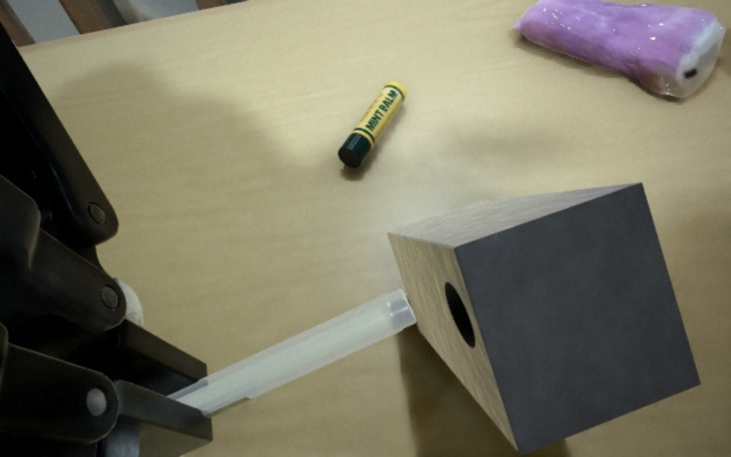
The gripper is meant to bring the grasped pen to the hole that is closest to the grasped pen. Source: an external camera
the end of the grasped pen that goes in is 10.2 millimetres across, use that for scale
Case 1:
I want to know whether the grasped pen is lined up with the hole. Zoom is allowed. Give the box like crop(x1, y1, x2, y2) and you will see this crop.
crop(210, 167, 500, 457)
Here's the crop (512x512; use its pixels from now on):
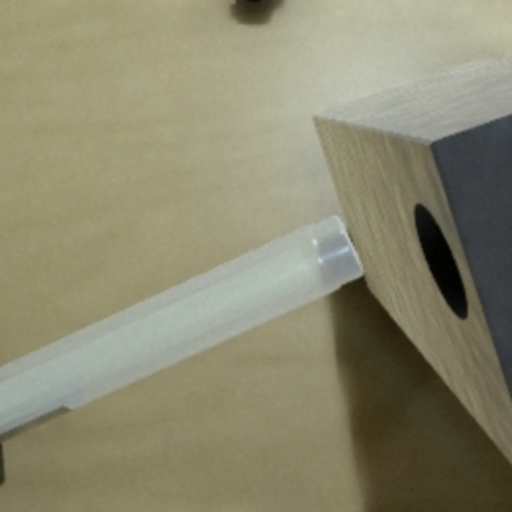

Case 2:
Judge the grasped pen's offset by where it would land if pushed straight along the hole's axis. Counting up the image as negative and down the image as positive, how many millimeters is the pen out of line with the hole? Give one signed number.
-6 mm

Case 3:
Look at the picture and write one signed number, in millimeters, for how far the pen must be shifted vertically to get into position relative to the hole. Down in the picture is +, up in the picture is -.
+6 mm

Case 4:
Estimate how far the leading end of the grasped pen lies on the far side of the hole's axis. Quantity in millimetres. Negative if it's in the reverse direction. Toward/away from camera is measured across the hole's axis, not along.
8

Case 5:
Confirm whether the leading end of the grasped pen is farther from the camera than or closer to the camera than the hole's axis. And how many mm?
8 mm farther

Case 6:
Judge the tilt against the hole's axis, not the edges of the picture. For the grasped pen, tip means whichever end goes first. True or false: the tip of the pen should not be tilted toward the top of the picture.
True

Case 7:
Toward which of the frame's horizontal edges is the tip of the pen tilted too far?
Toward the top edge

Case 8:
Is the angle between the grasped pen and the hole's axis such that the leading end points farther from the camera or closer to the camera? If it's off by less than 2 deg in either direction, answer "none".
Closer

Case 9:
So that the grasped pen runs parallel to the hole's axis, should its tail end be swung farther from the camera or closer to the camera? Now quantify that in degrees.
10 deg closer

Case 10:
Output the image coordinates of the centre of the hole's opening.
x=439, y=260

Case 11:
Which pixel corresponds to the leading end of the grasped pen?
x=350, y=244

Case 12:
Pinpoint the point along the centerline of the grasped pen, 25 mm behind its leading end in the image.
x=199, y=313

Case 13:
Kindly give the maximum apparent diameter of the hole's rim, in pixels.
125

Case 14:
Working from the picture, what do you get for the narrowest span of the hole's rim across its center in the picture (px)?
27

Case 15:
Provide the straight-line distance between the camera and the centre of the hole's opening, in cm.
10.0 cm

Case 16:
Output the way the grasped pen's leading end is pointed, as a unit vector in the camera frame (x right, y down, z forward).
[0.90, -0.43, -0.07]

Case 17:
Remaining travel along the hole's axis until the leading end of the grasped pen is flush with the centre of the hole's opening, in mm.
10 mm

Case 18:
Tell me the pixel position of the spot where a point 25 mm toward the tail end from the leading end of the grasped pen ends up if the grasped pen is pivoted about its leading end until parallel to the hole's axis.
x=188, y=301

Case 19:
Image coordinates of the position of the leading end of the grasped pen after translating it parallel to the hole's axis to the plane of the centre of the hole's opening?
x=410, y=222
